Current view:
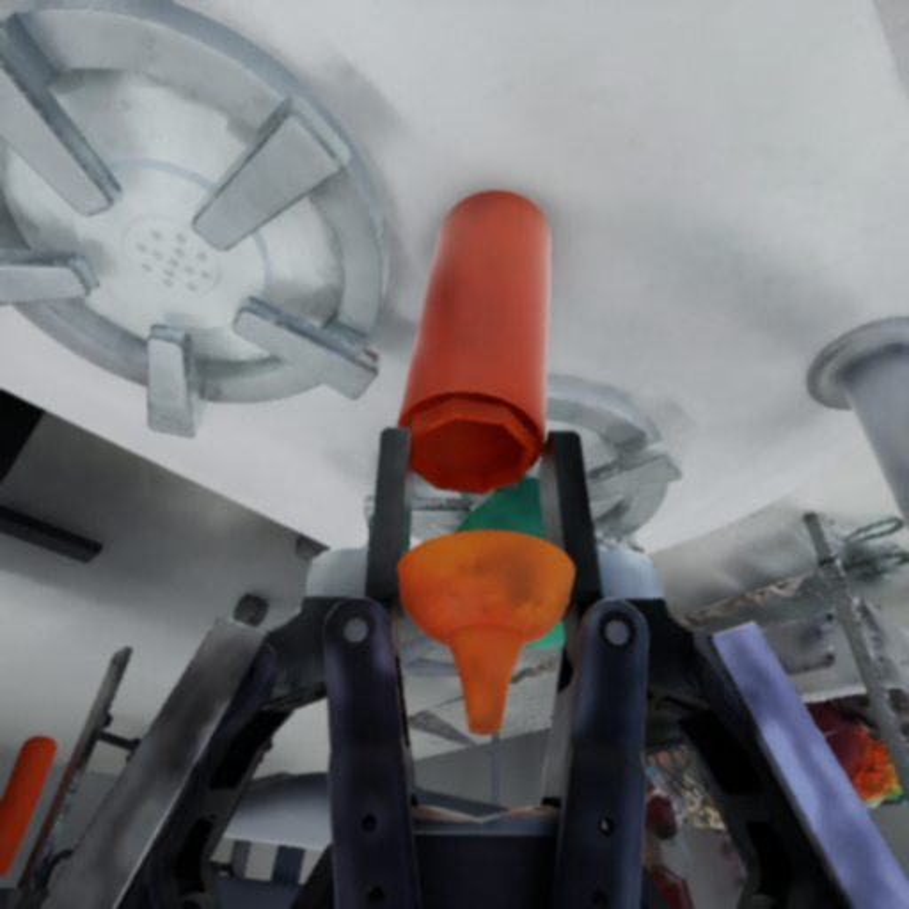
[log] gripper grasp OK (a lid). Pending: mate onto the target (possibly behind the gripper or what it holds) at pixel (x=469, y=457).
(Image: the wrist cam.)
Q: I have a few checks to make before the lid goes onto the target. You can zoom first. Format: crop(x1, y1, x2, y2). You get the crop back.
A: crop(180, 290, 730, 840)
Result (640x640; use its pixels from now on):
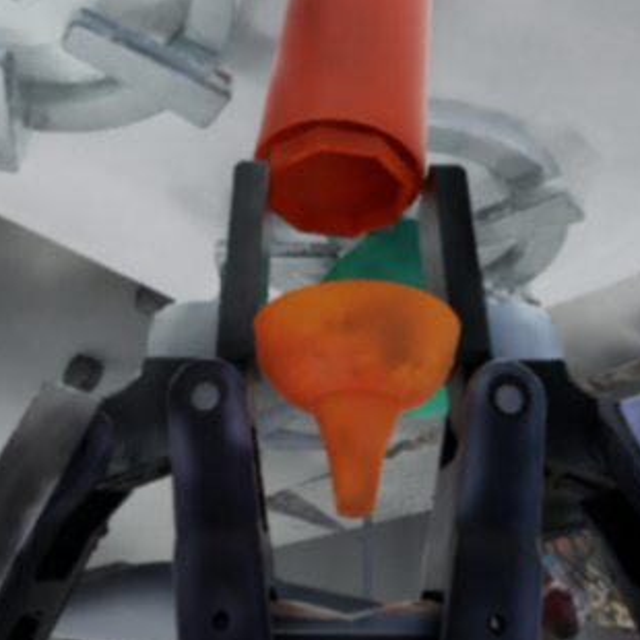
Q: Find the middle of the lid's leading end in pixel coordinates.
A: (354, 332)
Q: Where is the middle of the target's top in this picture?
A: (337, 195)
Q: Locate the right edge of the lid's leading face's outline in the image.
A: (458, 330)
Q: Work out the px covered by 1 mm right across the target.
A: 5.1
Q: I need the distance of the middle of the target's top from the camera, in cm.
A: 13.8 cm
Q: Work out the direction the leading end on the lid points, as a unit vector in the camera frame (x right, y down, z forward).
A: [-0.01, -0.77, 0.63]
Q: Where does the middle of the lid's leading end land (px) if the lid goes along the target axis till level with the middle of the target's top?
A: (356, 200)
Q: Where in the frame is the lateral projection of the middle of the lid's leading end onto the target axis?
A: (333, 328)
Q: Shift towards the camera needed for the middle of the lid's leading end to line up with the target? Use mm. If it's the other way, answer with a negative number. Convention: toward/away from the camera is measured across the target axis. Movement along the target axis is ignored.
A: 1.5
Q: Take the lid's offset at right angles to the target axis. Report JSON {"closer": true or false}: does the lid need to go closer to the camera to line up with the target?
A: {"closer": true}
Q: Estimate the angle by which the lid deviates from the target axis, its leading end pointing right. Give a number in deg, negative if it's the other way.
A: -3
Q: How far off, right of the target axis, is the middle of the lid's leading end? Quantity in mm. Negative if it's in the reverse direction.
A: 3.7
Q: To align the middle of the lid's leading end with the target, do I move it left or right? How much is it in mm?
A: Left, 3.7 mm
